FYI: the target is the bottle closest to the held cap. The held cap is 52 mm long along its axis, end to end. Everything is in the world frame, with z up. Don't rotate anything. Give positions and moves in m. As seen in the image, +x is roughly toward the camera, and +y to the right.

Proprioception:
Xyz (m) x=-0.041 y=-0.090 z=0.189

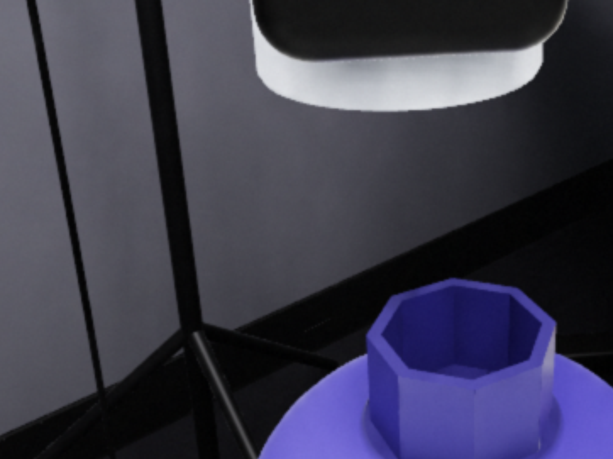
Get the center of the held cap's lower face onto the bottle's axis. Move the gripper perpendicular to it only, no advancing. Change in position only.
x=-0.003 y=0.005 z=0.000

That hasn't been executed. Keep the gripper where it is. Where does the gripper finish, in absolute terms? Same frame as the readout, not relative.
x=-0.041 y=-0.090 z=0.189
